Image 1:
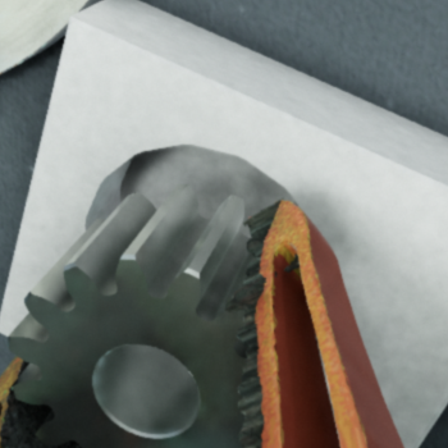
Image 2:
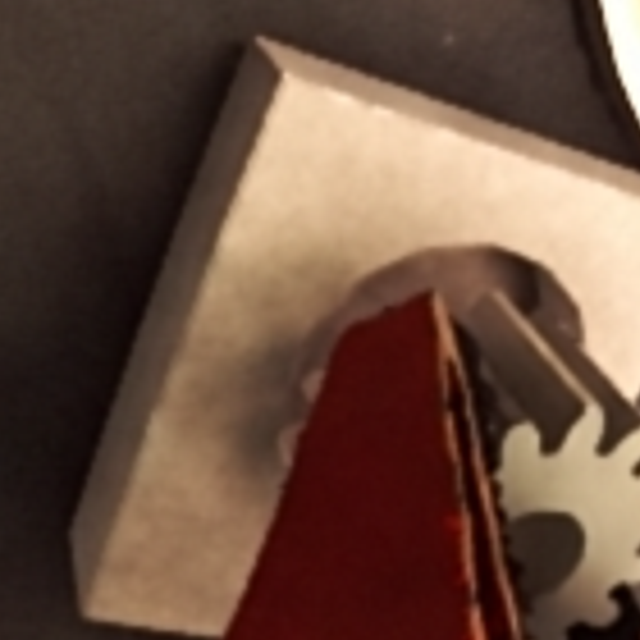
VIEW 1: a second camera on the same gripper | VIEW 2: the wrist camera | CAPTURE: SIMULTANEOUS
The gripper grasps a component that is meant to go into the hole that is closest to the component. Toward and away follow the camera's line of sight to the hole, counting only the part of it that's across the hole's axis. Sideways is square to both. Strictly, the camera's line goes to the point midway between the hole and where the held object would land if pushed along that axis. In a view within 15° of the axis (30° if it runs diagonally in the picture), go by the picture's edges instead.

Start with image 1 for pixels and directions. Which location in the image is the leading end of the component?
(195, 302)

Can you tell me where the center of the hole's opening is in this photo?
(199, 263)

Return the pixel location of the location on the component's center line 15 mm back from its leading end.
(168, 351)

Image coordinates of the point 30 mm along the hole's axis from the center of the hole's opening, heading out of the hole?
(131, 363)

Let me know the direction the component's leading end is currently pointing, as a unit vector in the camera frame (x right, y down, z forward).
[0.24, -0.41, 0.88]

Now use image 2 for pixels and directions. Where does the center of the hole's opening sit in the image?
(442, 390)

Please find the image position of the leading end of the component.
(436, 432)

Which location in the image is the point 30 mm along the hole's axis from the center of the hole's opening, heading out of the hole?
(536, 525)

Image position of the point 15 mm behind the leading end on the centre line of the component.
(484, 505)

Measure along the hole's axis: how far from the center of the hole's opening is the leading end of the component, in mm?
7.1 mm

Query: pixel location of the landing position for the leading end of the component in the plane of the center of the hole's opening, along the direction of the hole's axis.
(418, 403)

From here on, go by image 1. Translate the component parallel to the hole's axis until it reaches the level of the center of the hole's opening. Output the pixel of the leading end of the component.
(208, 281)

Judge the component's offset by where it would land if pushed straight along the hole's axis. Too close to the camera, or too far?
Too far.

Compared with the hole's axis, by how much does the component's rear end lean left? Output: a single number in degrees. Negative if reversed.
-2.0

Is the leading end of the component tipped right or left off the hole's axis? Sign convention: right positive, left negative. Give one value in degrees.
-2.0

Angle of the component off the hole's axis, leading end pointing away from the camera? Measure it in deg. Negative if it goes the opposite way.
3.4

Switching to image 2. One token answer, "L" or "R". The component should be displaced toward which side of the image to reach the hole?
R

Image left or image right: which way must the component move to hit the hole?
Image right
